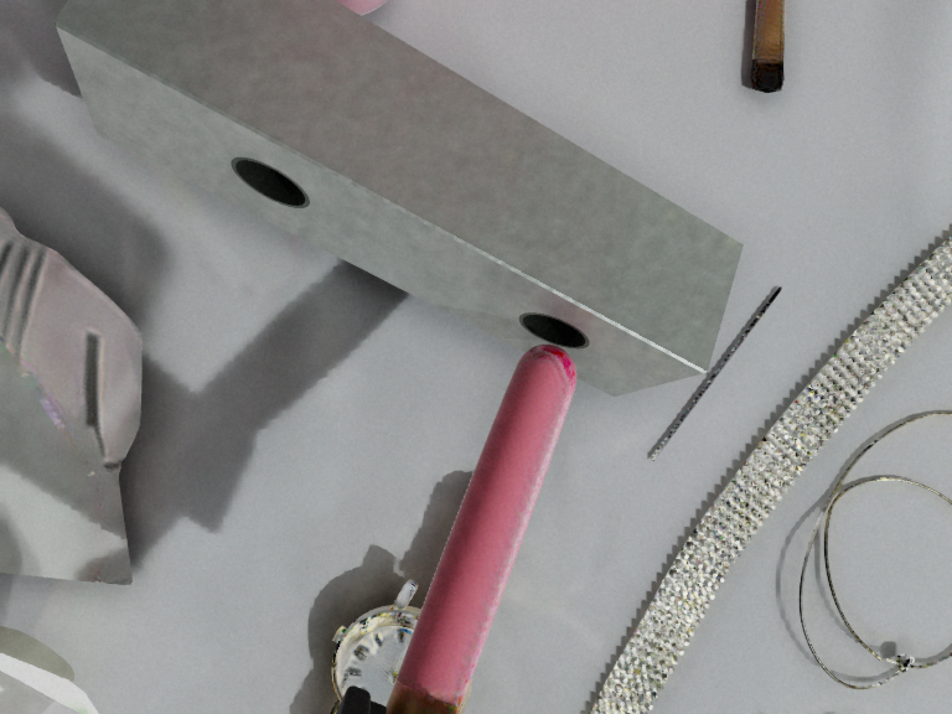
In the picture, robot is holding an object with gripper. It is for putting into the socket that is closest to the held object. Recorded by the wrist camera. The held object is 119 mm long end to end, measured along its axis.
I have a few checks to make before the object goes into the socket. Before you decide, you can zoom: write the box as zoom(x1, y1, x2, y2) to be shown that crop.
zoom(350, 230, 710, 590)
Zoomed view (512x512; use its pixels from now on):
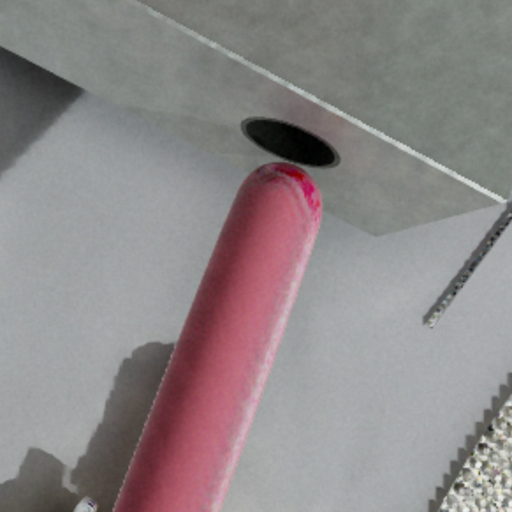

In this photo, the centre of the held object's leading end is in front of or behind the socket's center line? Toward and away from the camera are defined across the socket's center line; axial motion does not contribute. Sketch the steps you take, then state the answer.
Leading end at (293, 167), socket at (289, 143)
Gap along the axis ≈ 2.7 mm
Pushed straight in, it lands at (299, 151)
Its miss has a component of 4.6 px away from the viewer
Scale that way ≈ 2.57 px/mm
Offset = 4.6 / 2.57 = 1.8 mm
Answer: Behind
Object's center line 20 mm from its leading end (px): (248, 290)
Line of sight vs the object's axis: 67 degrees
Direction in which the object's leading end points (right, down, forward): [0.36, -0.87, 0.34]
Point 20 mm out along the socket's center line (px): (244, 266)
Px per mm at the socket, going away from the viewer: 2.6
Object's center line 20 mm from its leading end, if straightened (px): (247, 291)
